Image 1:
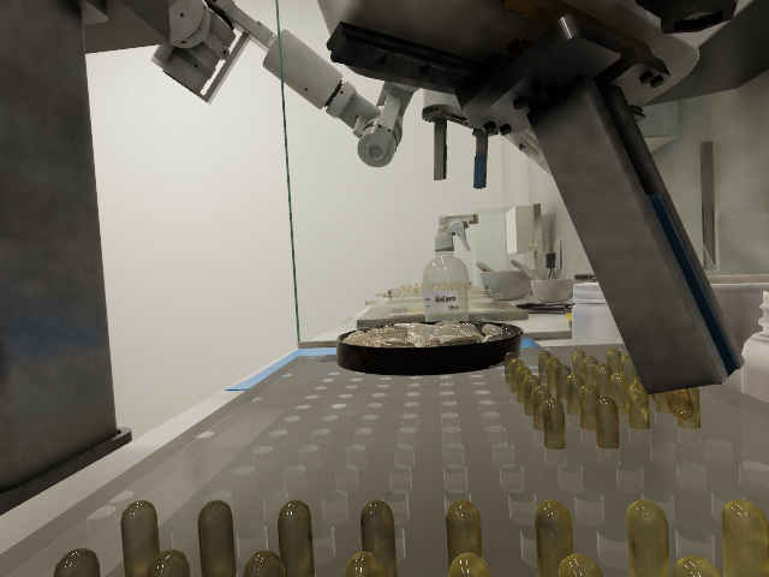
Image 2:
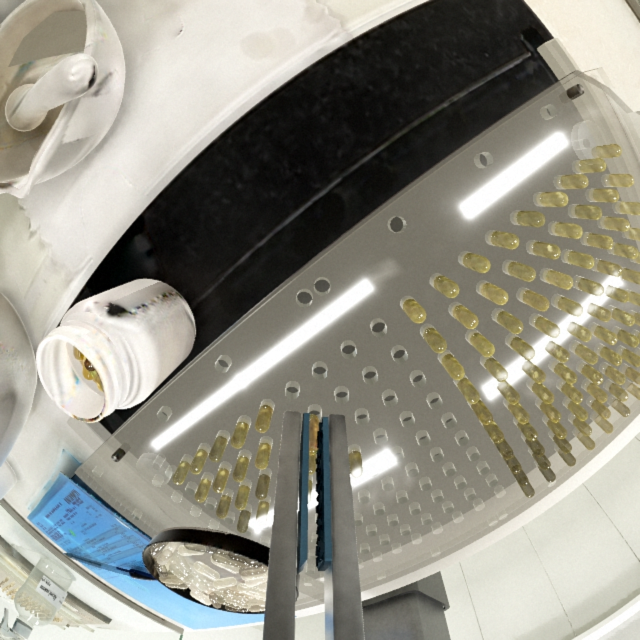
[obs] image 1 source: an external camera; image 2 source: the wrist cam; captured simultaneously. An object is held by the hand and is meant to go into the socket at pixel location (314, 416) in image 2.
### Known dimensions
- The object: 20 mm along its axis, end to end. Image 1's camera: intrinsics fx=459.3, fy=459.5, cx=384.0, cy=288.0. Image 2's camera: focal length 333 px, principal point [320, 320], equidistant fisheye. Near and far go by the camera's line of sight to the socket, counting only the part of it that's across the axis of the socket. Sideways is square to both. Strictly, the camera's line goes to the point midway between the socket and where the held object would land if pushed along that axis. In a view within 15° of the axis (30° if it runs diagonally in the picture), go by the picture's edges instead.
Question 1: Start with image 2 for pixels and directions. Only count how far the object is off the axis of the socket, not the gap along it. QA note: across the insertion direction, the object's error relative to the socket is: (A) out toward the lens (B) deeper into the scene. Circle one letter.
A
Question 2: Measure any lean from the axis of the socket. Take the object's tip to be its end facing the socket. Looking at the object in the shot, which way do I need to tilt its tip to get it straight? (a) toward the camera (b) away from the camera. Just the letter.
b
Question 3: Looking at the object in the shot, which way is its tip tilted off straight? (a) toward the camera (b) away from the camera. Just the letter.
a
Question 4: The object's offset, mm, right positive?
-1 mm
